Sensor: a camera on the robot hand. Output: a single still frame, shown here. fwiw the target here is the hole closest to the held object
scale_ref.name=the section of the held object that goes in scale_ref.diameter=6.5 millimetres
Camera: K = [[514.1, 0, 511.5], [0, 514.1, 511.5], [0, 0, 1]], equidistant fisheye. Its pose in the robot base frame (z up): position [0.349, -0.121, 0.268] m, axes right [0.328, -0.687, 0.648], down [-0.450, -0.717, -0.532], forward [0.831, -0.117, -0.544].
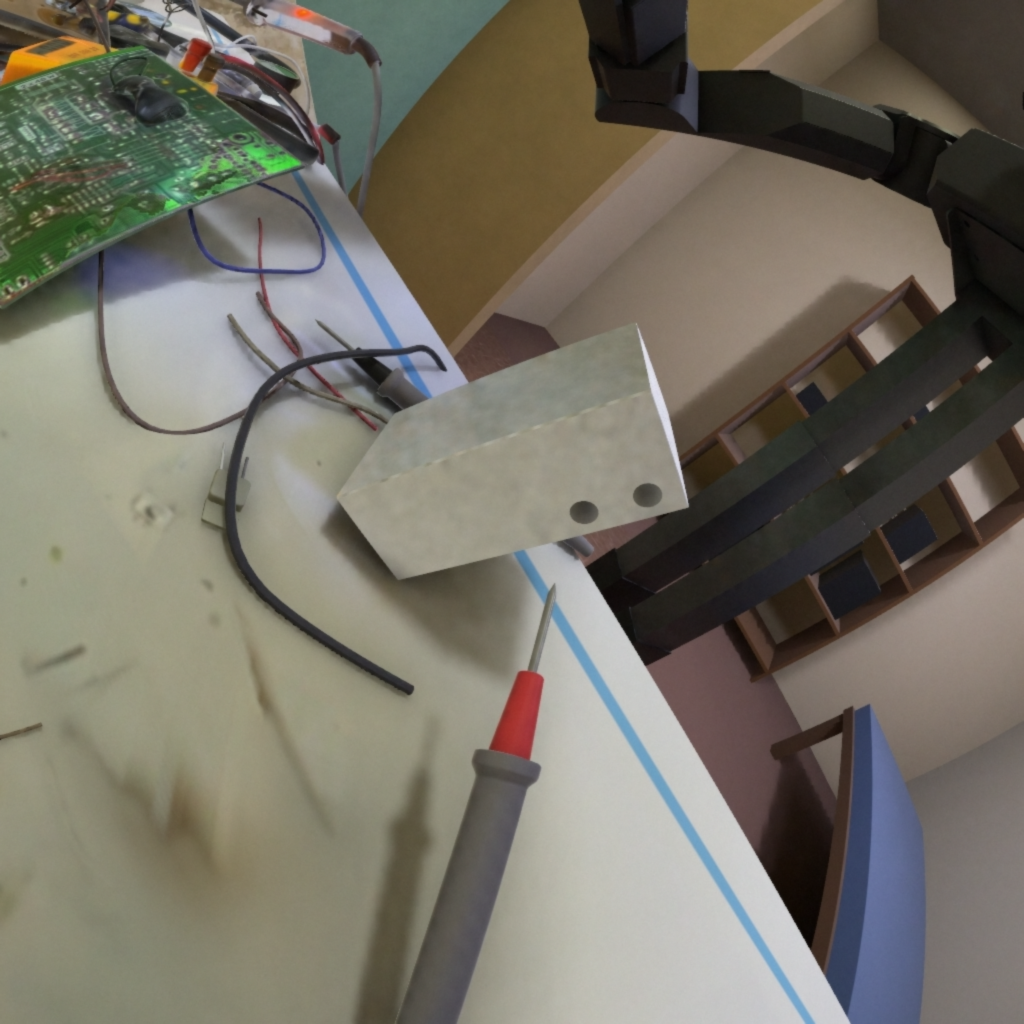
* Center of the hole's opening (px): (584, 512)
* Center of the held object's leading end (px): (555, 582)
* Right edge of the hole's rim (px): (598, 514)
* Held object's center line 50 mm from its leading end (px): (493, 805)
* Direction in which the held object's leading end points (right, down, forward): [0.26, -0.81, 0.53]
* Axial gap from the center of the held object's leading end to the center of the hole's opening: 24.6 mm
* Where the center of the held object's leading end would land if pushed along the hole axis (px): (563, 514)
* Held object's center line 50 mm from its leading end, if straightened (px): (525, 796)
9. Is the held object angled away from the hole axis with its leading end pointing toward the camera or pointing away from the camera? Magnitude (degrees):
Toward, 17.8°
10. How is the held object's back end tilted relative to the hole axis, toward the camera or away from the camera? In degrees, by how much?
Away, 17.8°
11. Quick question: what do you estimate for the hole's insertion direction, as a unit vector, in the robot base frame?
[0.97, 0.25, 0.00]
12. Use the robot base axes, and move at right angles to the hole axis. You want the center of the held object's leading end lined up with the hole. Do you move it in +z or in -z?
+z
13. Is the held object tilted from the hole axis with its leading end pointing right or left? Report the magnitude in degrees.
Right, 7.1°
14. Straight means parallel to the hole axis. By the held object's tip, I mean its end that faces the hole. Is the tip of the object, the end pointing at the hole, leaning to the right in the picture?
Yes
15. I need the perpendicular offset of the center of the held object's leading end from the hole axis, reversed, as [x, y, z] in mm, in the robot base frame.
[0.8, -3.1, 4.4]
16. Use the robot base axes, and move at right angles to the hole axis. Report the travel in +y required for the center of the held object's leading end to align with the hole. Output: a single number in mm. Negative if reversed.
-3.1
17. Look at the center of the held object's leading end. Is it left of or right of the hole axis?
Left
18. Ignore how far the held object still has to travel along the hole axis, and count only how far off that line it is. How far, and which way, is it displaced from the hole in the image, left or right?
5.3 mm left
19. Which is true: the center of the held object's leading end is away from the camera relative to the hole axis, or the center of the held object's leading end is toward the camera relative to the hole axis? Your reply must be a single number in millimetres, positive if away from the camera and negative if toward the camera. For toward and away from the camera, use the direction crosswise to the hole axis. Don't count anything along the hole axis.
1.2
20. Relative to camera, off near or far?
Far
